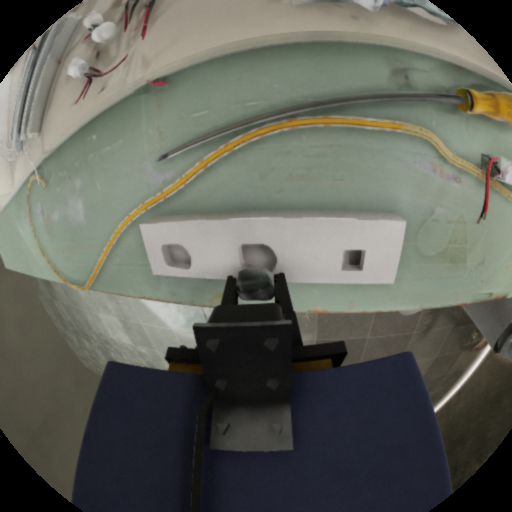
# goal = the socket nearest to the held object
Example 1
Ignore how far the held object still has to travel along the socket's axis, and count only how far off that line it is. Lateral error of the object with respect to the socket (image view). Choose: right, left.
Right
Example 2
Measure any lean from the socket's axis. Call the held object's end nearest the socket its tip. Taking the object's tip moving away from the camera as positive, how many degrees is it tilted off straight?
-5°
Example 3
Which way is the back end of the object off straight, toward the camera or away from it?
Away from the camera, by 5°.
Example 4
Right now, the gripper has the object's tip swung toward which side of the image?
Left
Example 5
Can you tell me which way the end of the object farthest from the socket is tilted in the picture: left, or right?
Right
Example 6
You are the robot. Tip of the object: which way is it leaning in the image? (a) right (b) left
b
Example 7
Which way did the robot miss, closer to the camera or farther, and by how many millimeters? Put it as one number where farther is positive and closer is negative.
+13.0 mm
